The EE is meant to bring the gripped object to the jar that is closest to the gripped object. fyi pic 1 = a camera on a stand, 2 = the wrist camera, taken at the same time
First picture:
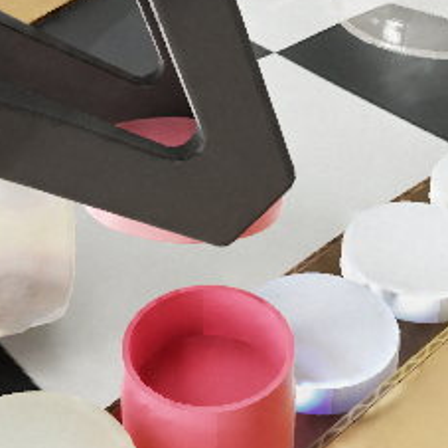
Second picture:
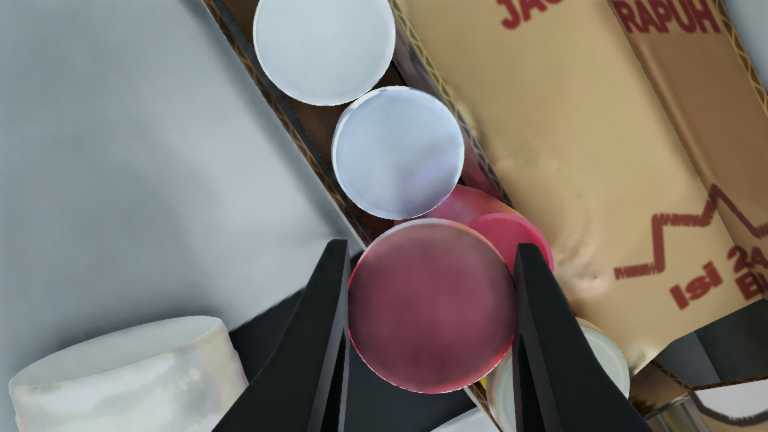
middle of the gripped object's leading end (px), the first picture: [183, 202]
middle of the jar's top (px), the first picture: [208, 343]
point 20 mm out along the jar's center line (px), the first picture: [208, 232]
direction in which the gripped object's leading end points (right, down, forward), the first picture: [-0.07, 0.98, 0.21]
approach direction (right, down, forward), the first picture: [-0.01, 0.89, 0.45]
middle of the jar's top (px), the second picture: [495, 273]
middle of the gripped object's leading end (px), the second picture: [431, 300]
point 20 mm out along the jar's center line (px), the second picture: [529, 303]
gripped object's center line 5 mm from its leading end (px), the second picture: [431, 305]
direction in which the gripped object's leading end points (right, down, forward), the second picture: [0.05, -0.09, 0.99]
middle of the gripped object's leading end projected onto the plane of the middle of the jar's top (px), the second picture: [415, 280]
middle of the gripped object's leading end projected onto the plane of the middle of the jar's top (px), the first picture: [184, 269]
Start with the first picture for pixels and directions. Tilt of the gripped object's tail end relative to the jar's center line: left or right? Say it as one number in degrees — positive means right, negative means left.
4
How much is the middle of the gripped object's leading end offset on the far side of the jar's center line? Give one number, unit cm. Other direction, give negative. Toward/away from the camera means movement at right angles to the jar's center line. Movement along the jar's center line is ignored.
1.61
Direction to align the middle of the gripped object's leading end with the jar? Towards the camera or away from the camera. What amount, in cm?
towards, 1.61 cm
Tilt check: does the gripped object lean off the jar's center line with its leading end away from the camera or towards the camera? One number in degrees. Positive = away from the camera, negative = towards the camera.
-15
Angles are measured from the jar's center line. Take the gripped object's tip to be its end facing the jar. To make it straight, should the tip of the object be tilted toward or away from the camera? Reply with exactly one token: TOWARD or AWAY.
AWAY
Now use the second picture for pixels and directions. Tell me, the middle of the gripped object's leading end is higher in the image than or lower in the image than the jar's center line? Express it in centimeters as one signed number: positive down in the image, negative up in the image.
0.06
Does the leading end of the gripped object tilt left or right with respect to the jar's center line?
right
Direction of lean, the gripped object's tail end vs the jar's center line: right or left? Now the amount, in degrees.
left, 14°
